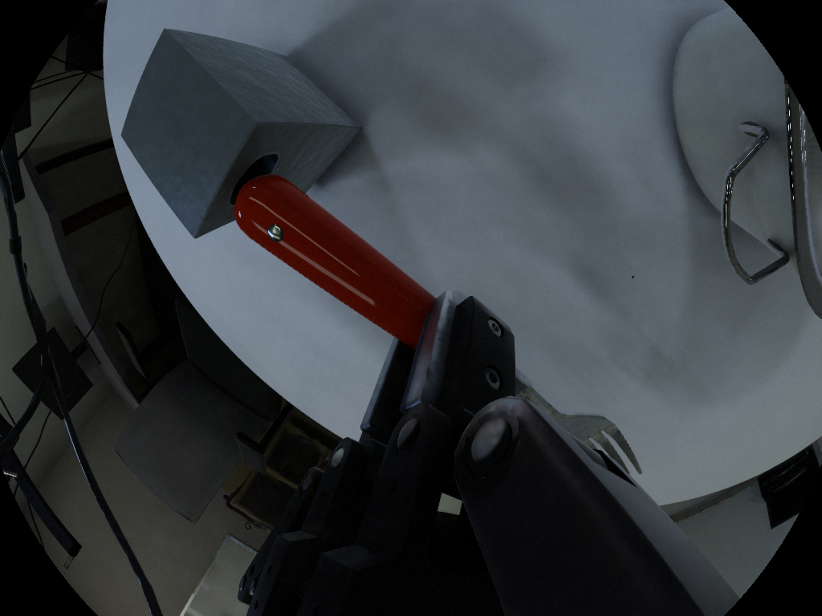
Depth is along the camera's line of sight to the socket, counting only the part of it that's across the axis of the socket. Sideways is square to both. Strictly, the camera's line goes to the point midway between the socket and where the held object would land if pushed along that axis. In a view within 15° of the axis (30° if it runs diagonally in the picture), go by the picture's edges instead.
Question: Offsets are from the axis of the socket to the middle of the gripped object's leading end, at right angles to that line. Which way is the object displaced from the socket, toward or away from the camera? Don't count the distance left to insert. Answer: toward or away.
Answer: toward
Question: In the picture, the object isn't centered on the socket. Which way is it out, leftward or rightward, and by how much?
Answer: Leftward, 4.2 mm
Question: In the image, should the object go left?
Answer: No
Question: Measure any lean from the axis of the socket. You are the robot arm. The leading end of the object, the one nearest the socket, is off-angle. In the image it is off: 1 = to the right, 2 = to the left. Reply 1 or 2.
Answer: 2
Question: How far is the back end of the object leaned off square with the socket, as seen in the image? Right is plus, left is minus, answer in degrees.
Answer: 10.7°
